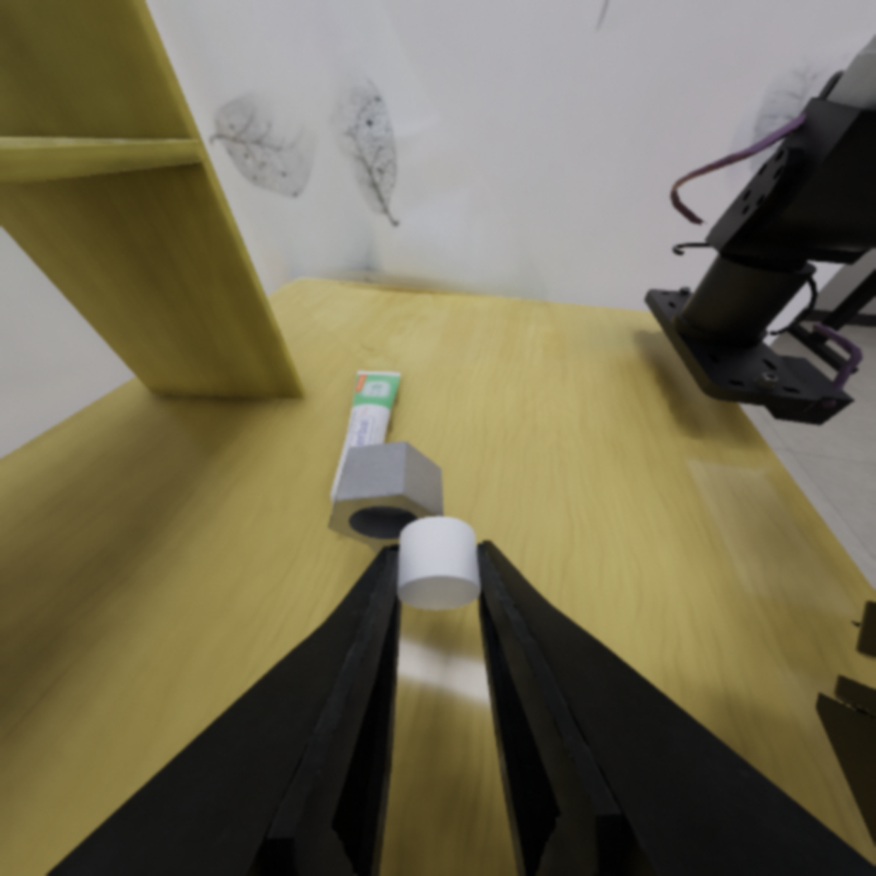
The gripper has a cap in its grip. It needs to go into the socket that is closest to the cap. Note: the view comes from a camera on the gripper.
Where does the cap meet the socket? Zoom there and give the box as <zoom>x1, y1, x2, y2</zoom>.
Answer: <zoom>250, 320, 600, 670</zoom>
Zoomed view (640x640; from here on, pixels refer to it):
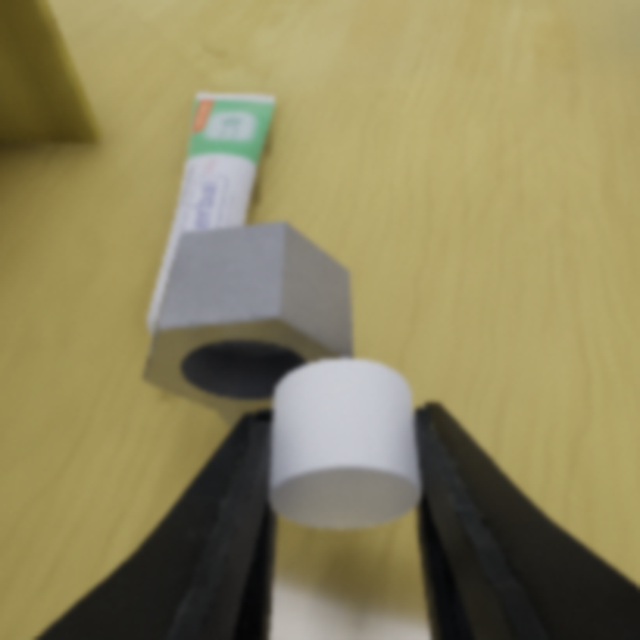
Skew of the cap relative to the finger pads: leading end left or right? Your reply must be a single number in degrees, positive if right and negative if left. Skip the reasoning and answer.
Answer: 0
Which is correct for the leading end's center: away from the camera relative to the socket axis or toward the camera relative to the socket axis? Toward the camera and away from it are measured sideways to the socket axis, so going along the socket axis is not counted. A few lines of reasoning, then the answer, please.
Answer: Leading end at (342, 397), socket at (246, 372)
Gap along the axis ≈ 9.8 mm
Pushed straight in, it lands at (341, 349)
Its miss has a component of 24.1 px toward the camera
Scale that way ≈ 2.36 px/mm
Offset = 24.1 / 2.36 = 10.2 mm
Answer: Toward
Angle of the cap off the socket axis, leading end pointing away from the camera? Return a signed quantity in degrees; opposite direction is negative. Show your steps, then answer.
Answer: Leading end at (342, 397)
10 mm back along its center line: (343, 450)
If it were straight, that would be at (344, 453)
The difference has a component of 2.5 px toward the camera
At about 2.14 px/mm, that's 2.5 / 2.14 = 1.2 mm
Its rear end leans asin(1.2 / 10) = 7° that way, so its leading end points away from the camera
Answer: 7
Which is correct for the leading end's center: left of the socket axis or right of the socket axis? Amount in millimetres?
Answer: Right, 19.0 mm
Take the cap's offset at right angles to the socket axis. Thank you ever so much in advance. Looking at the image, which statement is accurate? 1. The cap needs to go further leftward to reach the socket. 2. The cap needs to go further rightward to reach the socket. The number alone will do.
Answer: 1
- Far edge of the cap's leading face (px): (337, 431)
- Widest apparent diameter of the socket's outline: 130 px
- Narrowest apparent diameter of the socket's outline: 60 px
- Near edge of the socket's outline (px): (243, 339)
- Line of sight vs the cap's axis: 59 degrees
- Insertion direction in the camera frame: [-0.03, -0.73, 0.68]
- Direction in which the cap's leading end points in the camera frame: [-0.02, -0.65, 0.76]
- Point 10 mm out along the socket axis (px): (241, 420)
